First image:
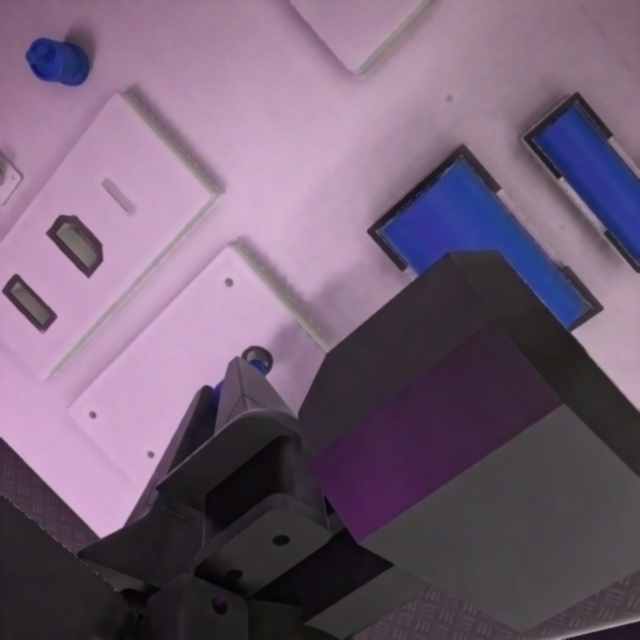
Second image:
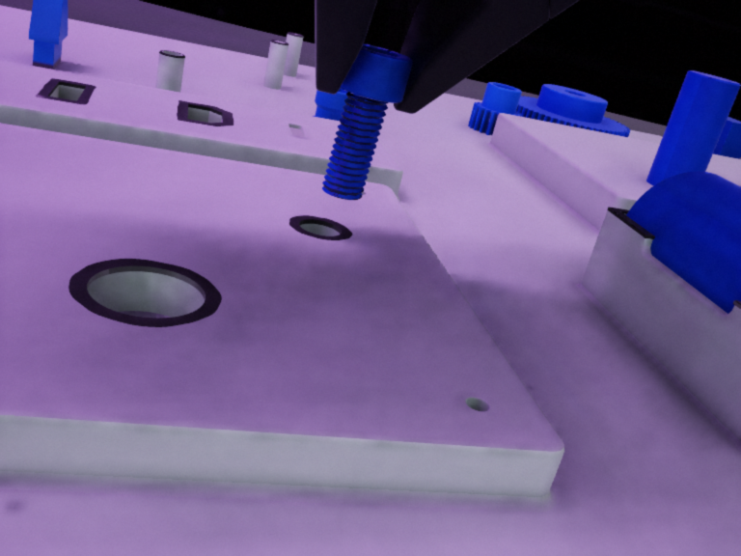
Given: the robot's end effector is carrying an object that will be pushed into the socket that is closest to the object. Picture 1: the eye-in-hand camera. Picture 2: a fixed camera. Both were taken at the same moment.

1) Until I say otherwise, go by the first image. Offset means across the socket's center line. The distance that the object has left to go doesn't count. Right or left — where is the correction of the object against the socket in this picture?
Left
